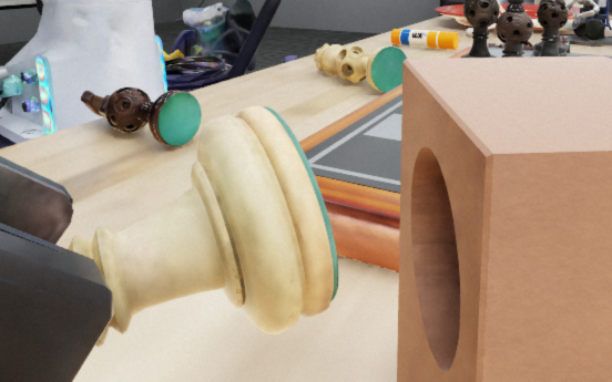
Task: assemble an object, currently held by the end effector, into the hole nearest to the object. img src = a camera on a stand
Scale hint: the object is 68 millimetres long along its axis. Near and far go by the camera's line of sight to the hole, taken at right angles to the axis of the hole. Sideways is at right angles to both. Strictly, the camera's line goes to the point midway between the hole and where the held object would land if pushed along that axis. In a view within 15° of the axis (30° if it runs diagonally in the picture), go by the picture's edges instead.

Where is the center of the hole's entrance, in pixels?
(430,250)
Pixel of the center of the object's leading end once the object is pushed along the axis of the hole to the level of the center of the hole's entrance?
(431,196)
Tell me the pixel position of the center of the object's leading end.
(294,201)
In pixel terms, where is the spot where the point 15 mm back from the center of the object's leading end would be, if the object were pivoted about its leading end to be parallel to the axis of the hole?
(186,204)
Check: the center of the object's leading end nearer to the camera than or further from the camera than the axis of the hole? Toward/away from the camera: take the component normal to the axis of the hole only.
Nearer
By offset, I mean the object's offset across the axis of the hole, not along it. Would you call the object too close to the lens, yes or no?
Yes
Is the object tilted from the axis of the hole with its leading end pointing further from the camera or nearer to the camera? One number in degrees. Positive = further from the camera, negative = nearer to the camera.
+17
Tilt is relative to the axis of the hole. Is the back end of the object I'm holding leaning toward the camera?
Yes.
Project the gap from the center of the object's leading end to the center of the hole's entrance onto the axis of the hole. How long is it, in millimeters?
19.7 mm
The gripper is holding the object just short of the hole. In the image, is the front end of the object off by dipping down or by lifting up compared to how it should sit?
up
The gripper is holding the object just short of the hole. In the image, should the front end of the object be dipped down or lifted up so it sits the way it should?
down
